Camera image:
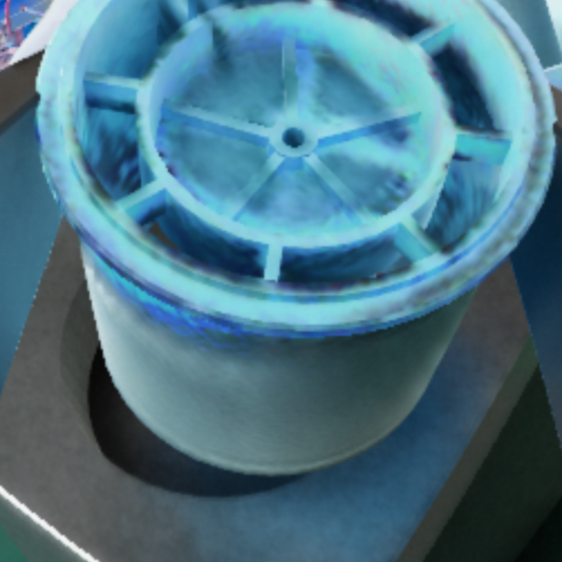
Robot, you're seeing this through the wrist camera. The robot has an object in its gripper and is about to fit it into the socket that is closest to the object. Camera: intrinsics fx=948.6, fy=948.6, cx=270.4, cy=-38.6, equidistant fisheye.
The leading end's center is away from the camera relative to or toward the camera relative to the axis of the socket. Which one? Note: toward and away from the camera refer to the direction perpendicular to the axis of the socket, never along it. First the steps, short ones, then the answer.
Leading end at (270, 316), socket at (224, 336)
Gap along the axis ≈ 6.0 mm
Pushed straight in, it lands at (275, 334)
Its miss has a component of 12.5 px toward the camera
Scale that way ≈ 5.57 px/mm
Offset = 12.5 / 5.57 = 2.2 mm
=> Toward
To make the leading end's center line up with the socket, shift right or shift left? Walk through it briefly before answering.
Leading end at (270, 316), socket at (224, 336)
Gap along the axis ≈ 6.0 mm
Pushed straight in, it lands at (275, 334)
Its miss has a component of 48.8 px right
Scale that way ≈ 6.46 px/mm
Offset = 48.8 / 6.46 = 7.6 mm
=> Left
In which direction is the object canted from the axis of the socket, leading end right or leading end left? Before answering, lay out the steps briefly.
Leading end at (270, 316)
50 mm back along its center line: (297, 110)
If it were straight, that would be at (213, 98)
The difference has a component of 75.3 px right
At about 9.22 px/mm, that's 75.3 / 9.22 = 8.2 mm
Its tail end leans asin(8.2 / 50) = 9° that way, so its leading end points left
=> Left
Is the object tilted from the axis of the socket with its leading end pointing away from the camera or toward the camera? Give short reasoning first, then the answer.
Leading end at (270, 316)
50 mm back along its center line: (297, 110)
If it were straight, that would be at (213, 98)
The difference has a component of 30.3 px toward the camera
At about 6.91 px/mm, that's 30.3 / 6.91 = 4.4 mm
Its tail end leans asin(4.4 / 50) = 5° that way, so its leading end points away from the camera
=> Away
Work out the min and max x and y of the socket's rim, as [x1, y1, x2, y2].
[60, 198, 398, 497]
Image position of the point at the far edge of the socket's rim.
(186, 206)
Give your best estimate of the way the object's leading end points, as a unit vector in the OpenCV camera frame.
[-0.06, 0.74, 0.67]
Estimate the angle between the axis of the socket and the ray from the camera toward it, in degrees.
29°
